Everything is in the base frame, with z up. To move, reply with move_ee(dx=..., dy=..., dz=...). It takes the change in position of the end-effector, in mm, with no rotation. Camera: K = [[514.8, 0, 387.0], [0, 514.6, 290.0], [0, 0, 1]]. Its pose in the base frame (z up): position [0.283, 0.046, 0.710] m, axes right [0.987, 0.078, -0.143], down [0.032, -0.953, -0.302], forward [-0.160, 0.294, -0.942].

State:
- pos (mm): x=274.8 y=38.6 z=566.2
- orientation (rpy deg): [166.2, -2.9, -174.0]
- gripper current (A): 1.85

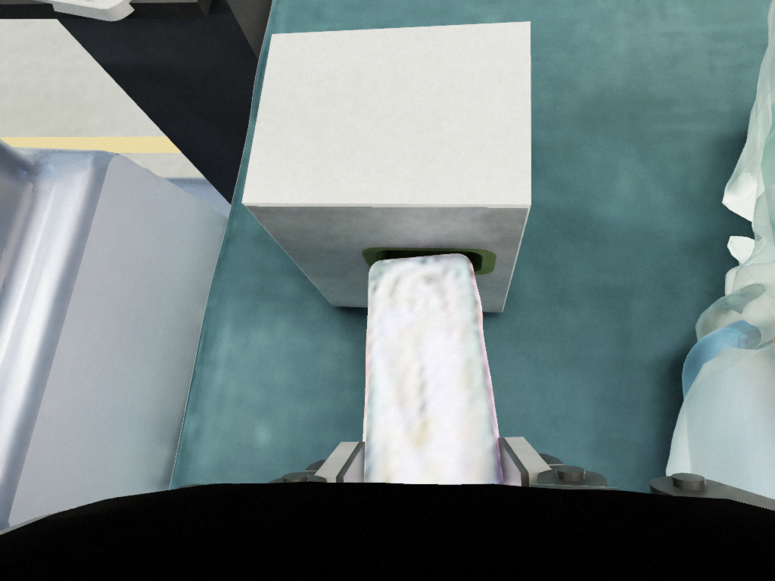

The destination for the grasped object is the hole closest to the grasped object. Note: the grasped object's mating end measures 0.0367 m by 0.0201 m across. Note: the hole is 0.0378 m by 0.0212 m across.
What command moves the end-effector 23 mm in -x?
move_ee(dx=-23.0, dy=0.0, dz=0.0)

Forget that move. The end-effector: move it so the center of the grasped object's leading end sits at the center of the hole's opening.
move_ee(dx=2.2, dy=4.5, dz=-5.7)

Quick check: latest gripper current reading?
1.85 A
